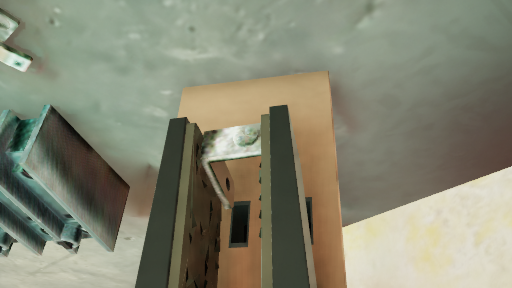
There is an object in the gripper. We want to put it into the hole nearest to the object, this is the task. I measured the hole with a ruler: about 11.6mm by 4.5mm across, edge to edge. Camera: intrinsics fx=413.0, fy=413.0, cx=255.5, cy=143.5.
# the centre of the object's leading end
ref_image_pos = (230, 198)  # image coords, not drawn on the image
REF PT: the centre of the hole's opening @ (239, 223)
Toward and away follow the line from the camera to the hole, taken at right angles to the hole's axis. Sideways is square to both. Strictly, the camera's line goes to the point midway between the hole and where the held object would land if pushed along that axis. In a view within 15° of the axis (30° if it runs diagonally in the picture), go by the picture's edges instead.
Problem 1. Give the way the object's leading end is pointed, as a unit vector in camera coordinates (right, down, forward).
[0.23, 0.67, 0.71]
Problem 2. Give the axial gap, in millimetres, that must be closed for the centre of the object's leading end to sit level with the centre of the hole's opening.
9.9 mm
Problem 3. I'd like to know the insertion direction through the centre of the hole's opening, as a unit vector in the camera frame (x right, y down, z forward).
[0.21, 0.57, 0.80]
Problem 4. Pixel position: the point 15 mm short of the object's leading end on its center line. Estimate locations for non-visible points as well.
(214, 163)
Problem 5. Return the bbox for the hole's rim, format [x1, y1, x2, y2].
[230, 204, 248, 243]
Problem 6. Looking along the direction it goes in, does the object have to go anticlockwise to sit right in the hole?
No
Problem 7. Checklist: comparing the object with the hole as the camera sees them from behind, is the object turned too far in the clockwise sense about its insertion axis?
No
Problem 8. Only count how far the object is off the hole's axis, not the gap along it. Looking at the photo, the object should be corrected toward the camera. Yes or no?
Yes
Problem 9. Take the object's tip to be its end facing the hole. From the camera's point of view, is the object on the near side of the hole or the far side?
The far side.
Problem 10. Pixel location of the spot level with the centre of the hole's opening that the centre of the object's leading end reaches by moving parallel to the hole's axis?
(239, 213)
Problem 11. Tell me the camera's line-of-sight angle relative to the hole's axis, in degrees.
28°
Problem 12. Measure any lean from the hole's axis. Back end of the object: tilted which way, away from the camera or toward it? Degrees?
Away from the camera, 7°
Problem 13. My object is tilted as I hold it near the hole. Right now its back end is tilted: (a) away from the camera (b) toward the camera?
a
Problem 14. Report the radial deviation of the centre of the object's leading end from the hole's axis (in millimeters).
3.1 mm
